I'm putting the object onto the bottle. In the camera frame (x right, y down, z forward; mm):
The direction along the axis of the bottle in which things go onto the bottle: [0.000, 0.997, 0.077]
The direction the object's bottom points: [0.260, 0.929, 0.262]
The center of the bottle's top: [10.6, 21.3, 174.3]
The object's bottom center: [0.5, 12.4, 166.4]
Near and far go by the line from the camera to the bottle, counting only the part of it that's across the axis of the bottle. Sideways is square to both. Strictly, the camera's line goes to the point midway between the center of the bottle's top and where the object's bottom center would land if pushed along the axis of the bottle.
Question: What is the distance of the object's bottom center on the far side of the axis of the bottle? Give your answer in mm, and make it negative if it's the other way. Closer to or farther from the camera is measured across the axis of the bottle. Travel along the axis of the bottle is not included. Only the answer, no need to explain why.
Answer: -7.5

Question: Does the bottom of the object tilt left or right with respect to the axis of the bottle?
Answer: Right

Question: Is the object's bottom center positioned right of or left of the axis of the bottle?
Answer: Left

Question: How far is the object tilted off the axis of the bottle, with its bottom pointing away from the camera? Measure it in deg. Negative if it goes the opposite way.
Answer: +11.9
